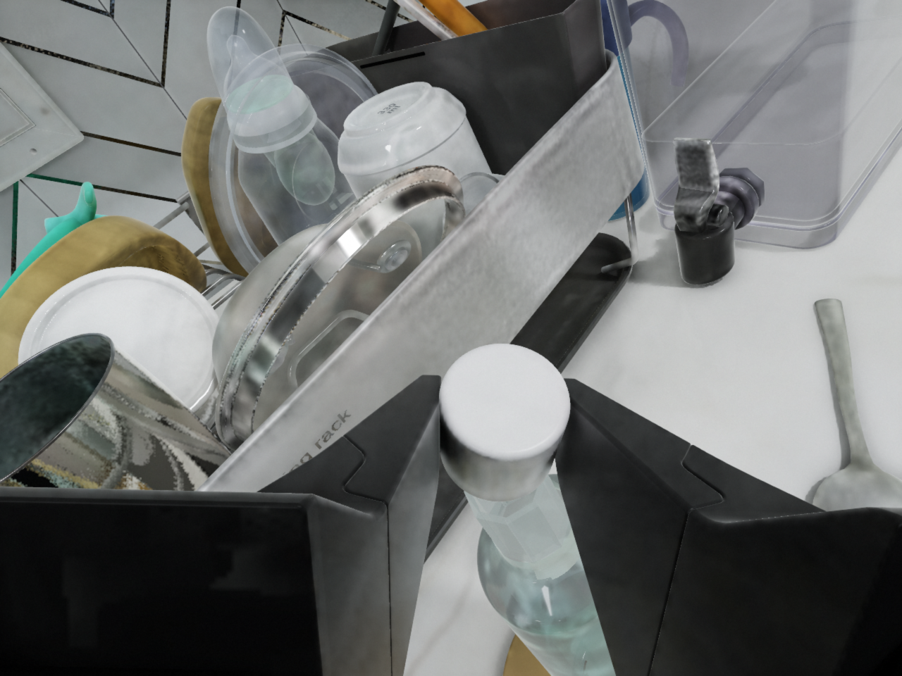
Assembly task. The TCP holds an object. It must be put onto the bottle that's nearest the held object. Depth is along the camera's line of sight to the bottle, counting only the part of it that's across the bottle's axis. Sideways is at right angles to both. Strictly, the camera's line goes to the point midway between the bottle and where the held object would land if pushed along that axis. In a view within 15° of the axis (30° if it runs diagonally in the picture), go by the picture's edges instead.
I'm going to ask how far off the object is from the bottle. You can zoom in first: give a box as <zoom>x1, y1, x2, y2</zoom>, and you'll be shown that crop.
<zoom>430, 360, 640, 570</zoom>
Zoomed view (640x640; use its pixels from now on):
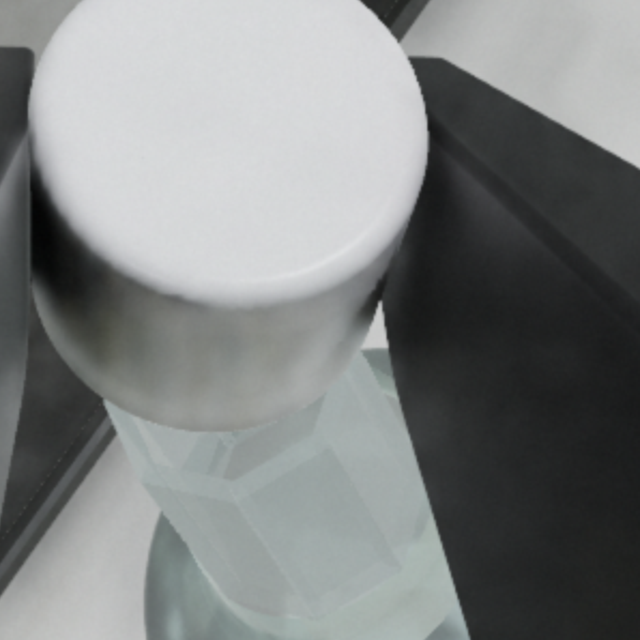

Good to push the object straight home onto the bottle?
No. Swing the object's top 15° left and 22° away from the camera, pivoting on its bottom. Move the object 2 mm left and 4 mm toward the camera. Then slide it straight on.

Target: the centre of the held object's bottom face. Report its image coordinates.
(203, 262)

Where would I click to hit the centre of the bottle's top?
(229, 376)

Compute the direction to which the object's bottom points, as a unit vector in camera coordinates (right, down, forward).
[0.00, 0.57, 0.82]

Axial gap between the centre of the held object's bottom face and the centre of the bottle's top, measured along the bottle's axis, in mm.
7 mm

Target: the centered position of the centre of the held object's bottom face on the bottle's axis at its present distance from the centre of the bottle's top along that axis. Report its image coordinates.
(195, 321)

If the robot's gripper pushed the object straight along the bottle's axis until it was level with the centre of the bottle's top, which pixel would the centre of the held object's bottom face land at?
(236, 317)

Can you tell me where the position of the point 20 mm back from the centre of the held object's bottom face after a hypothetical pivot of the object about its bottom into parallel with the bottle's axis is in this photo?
(88, 70)
